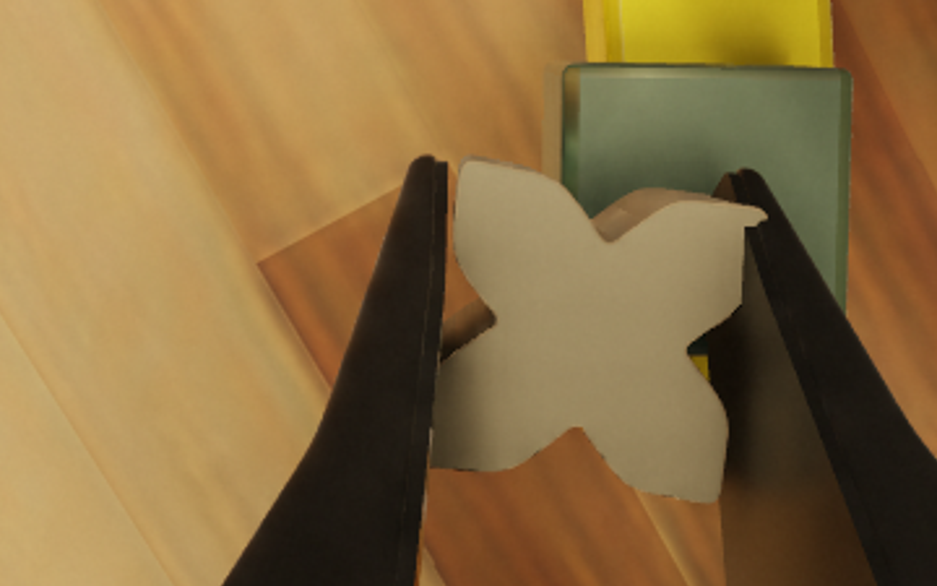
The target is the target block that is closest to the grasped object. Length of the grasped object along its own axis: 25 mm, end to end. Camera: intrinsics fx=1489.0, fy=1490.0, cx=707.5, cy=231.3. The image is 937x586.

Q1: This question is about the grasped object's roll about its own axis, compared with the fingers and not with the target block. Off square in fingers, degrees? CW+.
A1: +7°
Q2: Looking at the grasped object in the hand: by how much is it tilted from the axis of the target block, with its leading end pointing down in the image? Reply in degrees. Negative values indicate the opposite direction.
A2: 3
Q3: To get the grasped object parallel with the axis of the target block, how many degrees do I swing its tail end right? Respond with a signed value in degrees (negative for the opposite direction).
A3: 0
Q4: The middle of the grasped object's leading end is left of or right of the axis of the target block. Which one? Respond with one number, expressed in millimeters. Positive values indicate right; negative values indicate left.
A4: -15
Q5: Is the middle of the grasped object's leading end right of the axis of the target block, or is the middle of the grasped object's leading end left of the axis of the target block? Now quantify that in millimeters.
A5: 15 mm left
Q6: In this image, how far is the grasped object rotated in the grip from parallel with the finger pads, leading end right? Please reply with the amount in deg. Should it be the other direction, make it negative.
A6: 1
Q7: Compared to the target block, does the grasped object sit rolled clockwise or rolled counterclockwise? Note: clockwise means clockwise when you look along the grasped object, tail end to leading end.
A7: Clockwise
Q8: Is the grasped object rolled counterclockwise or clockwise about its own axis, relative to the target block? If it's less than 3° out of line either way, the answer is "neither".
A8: Clockwise
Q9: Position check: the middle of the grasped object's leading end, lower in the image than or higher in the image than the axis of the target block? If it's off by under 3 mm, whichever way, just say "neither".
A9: Lower
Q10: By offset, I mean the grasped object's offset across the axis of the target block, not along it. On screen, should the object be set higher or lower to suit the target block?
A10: higher
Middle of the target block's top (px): [710, 213]
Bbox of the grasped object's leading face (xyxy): [418, 152, 717, 443]
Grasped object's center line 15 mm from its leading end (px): [582, 320]
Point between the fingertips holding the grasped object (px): [572, 179]
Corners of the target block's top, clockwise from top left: [563, 62], [857, 68], [848, 356], [561, 361]
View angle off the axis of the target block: 12°
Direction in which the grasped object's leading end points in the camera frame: [-0.17, -0.07, 0.98]
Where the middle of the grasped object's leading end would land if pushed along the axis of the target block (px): [566, 293]
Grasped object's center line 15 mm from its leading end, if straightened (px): [583, 328]
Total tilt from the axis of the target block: 3°
